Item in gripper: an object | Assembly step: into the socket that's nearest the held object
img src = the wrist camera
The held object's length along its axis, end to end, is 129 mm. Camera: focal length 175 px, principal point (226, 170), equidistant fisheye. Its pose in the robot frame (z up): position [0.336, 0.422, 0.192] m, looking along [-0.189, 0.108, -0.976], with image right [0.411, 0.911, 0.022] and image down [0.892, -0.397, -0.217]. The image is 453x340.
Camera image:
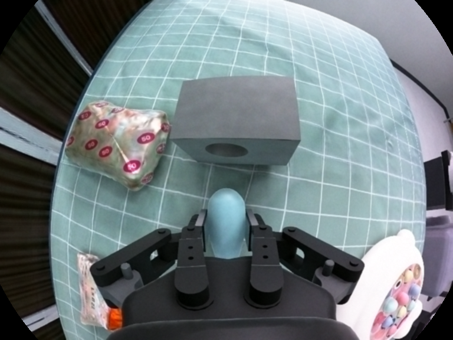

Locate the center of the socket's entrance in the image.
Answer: (226, 150)
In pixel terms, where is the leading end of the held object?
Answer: (225, 188)
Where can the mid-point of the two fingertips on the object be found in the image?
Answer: (226, 221)
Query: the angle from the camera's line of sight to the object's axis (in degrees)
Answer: 86.2°
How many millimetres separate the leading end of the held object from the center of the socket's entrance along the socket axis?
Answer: 31.5 mm
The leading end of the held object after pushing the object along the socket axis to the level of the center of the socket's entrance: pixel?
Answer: (228, 152)
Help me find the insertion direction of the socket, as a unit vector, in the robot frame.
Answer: [-0.87, 0.48, 0.00]
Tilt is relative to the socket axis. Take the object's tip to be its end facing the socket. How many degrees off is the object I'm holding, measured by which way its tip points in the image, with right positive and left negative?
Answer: -6.0°
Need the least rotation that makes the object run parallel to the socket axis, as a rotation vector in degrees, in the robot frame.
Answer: [-1, -2, -6]
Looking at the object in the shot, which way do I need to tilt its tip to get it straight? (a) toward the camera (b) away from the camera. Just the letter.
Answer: b
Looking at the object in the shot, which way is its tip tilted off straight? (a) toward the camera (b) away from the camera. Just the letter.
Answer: a
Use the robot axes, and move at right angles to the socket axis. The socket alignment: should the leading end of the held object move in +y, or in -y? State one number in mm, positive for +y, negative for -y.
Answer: -1.8
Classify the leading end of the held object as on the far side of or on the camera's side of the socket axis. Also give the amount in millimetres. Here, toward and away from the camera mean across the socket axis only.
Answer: Hard to tell from this view: somewhere between 5.0 mm to the camera's side and 7.0 mm to the far side. I'd look again from closer, or from another side.
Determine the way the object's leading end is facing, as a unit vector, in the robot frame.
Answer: [-0.92, 0.39, 0.05]
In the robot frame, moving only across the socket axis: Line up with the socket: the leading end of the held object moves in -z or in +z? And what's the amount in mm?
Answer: Hard to tell from this view: probably between 1.0 mm -z and 10.0 mm +z. A closer look or another angle would help.
